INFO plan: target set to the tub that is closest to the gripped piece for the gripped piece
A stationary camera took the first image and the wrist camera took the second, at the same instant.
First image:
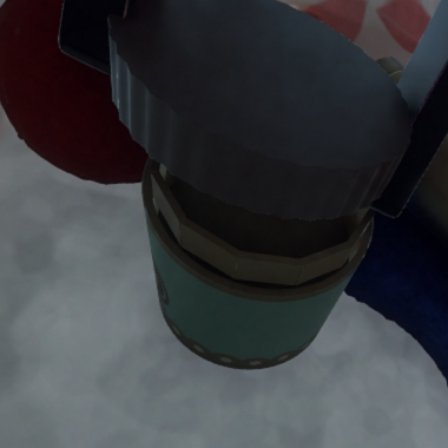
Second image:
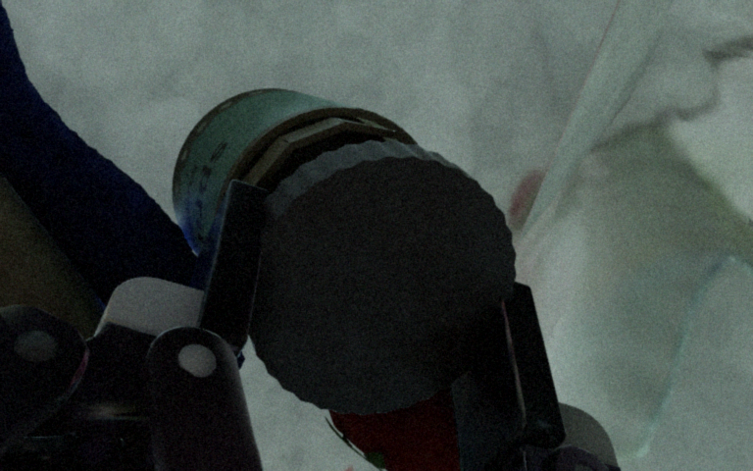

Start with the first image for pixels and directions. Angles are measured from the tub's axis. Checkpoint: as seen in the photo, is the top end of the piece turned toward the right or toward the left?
right
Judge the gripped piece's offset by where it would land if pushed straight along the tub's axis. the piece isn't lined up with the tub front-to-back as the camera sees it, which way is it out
back, away from the camera
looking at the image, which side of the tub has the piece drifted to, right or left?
left
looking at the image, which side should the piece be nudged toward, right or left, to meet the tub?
right
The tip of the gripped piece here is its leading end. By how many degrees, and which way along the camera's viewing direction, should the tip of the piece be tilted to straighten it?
10° away from the camera
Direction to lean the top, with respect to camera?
Toward the camera.
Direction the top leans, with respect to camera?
Away from the camera.
